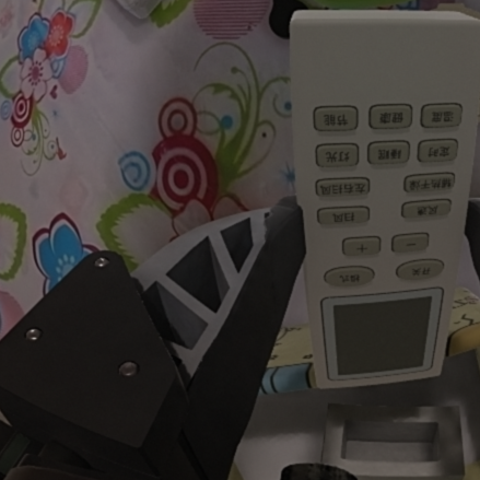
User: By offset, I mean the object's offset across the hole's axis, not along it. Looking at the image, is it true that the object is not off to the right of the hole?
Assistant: Yes
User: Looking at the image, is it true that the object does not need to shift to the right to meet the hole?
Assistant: No
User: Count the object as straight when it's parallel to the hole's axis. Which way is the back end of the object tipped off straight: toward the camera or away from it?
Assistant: The back end is tipped away from the camera.
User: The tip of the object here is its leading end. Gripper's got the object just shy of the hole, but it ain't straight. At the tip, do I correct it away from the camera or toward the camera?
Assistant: Away
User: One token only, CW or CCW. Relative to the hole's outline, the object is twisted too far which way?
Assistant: CCW
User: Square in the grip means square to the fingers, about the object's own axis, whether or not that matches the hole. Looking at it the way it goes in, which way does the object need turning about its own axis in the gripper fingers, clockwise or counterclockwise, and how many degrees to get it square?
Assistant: 10° clockwise
